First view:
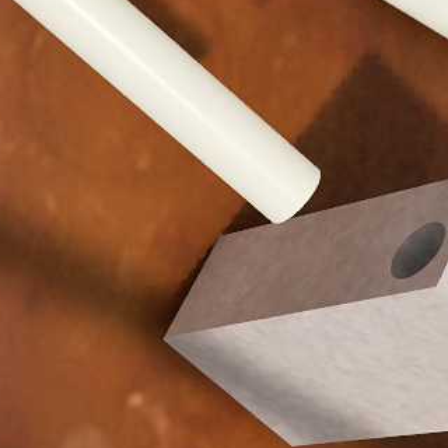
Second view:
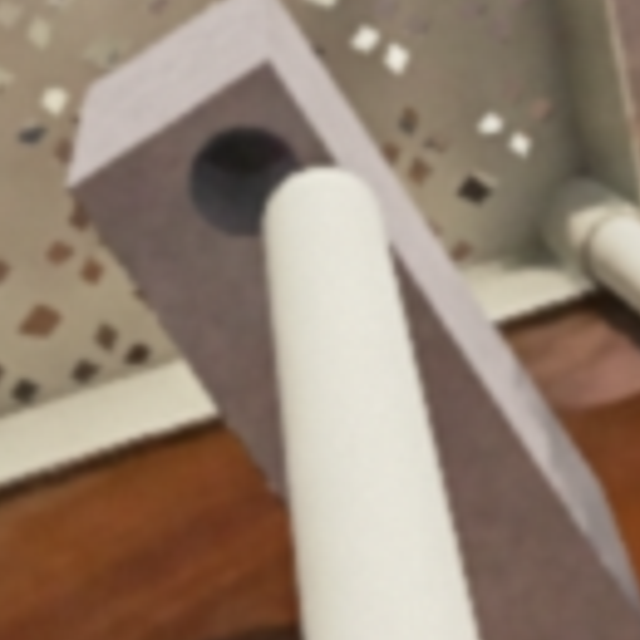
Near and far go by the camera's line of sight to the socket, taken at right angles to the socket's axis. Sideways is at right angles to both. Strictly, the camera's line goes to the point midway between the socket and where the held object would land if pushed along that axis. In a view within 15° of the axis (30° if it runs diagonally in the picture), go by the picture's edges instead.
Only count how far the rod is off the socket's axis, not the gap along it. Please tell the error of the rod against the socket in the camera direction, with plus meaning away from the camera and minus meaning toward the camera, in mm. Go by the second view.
-5 mm
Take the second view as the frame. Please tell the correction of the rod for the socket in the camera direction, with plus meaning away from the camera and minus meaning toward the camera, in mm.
+5 mm
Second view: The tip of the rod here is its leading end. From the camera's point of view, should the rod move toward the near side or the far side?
Toward the far side.
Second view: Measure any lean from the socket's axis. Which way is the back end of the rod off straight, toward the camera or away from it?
Away from the camera, by 5.0°.
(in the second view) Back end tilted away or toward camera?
away
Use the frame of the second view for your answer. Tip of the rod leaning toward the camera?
Yes
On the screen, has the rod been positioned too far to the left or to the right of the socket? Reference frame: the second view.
It has been positioned too far to the right.
